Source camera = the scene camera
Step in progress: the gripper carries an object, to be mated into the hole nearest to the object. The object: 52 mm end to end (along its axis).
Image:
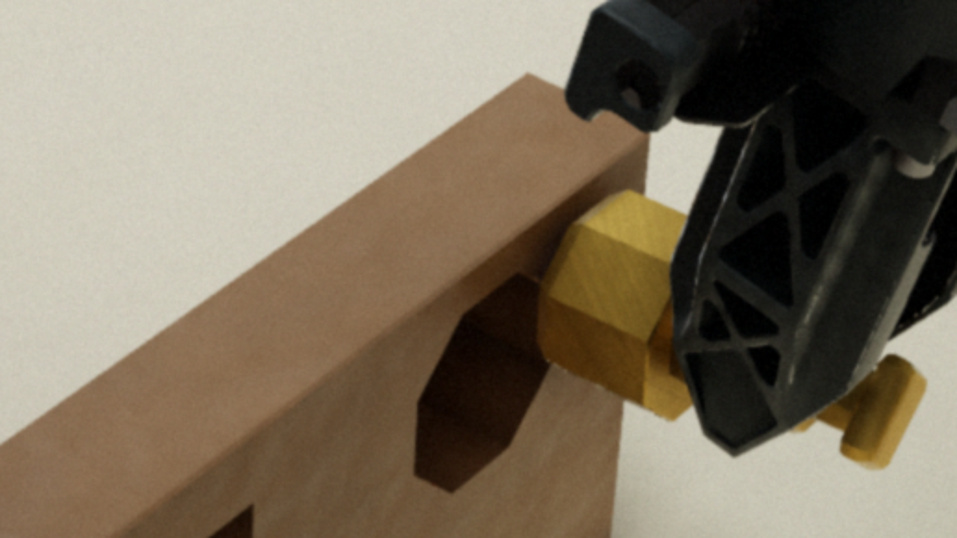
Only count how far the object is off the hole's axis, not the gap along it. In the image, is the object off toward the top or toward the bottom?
Top
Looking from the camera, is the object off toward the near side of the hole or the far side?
Far side
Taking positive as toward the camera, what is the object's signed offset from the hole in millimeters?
-8 mm
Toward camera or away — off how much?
8 mm away from the camera.
